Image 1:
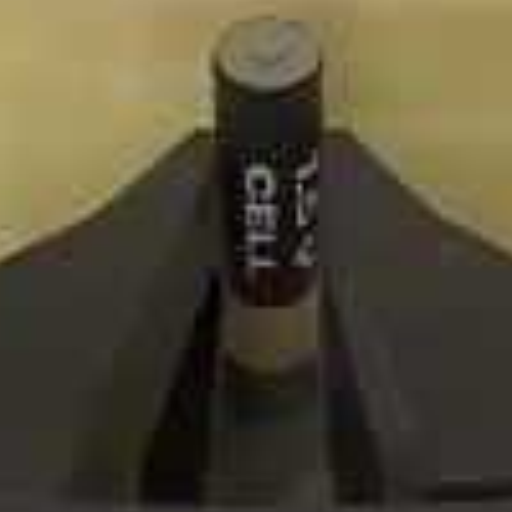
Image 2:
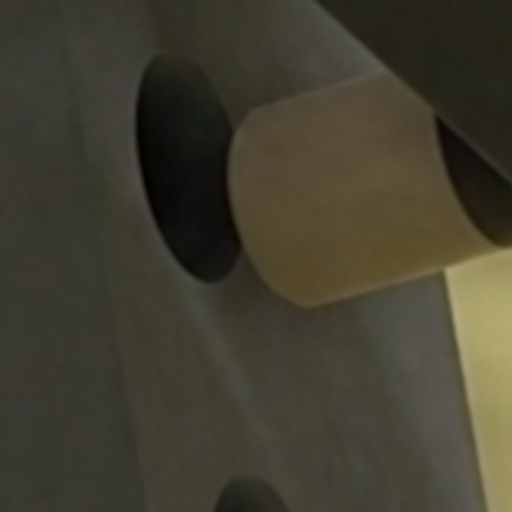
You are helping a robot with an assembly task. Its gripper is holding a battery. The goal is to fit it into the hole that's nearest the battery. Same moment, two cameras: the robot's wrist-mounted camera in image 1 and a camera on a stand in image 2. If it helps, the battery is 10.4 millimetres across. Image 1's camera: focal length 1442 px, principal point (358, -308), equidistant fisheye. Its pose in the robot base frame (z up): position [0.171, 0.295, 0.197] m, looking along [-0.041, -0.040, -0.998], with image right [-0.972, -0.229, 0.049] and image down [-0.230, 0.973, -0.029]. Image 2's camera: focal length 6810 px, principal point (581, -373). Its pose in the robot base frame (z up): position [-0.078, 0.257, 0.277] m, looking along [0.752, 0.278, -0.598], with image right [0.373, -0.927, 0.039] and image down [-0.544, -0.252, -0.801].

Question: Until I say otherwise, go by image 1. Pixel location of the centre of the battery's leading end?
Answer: (270, 337)

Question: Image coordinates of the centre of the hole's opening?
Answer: (267, 380)

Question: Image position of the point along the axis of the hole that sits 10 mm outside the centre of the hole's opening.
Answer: (267, 321)

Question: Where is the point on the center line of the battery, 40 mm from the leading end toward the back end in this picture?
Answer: (268, 79)

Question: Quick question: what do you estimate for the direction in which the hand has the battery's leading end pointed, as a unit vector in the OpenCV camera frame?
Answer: [-0.04, 0.88, 0.47]

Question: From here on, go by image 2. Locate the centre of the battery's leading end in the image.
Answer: (276, 209)

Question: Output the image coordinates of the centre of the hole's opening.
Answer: (191, 166)

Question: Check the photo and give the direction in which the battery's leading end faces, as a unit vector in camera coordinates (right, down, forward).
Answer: [-0.87, 0.28, 0.39]

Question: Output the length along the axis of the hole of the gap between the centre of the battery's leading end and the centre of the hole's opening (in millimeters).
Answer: 3.2 mm

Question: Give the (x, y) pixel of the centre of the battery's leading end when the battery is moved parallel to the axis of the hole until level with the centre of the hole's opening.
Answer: (219, 222)

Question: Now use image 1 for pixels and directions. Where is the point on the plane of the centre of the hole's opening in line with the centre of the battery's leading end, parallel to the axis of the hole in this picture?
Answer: (270, 355)

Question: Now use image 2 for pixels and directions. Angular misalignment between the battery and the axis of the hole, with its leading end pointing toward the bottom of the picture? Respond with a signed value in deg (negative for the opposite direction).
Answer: 4

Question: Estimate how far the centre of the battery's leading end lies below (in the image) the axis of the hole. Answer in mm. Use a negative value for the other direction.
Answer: 3.0

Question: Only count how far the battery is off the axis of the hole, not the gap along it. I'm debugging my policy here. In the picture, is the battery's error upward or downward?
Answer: Downward

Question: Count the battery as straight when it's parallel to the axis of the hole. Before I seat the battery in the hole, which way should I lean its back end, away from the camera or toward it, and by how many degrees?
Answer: Away from the camera, by 2 degrees.

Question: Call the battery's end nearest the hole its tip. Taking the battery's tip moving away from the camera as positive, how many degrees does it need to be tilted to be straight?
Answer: -2°

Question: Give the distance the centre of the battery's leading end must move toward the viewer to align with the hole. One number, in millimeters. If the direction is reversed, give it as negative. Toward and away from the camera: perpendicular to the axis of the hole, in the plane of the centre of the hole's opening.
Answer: 1.9

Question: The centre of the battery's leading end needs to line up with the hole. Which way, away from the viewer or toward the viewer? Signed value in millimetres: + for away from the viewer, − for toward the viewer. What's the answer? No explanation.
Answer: -1.9
